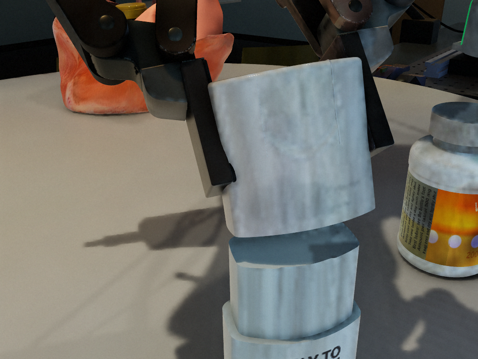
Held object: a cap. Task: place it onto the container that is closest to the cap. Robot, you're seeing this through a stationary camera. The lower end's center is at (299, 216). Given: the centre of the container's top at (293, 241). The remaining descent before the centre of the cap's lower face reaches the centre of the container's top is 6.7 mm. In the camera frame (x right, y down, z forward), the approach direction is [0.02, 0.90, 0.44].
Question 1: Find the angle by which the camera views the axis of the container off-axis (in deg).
56.5

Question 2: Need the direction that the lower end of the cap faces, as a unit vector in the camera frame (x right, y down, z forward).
[0.16, 0.97, 0.20]

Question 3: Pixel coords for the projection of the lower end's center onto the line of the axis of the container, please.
(293, 222)

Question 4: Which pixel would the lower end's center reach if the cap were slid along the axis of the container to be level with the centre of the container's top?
(298, 234)

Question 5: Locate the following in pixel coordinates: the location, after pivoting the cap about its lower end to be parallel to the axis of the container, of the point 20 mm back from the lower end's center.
(301, 157)

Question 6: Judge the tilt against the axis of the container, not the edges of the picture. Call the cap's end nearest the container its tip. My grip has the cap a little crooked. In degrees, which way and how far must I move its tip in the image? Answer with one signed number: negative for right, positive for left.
9.8°

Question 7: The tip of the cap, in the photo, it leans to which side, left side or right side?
right

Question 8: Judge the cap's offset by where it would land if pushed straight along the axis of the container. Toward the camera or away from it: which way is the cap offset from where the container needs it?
Away

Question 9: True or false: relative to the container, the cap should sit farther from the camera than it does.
False

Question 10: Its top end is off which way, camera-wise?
Away from the camera.

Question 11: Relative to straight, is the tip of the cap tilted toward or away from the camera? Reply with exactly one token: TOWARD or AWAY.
TOWARD

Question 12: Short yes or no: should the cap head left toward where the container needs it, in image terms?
Yes

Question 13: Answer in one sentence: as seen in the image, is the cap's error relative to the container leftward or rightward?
Its error is rightward.
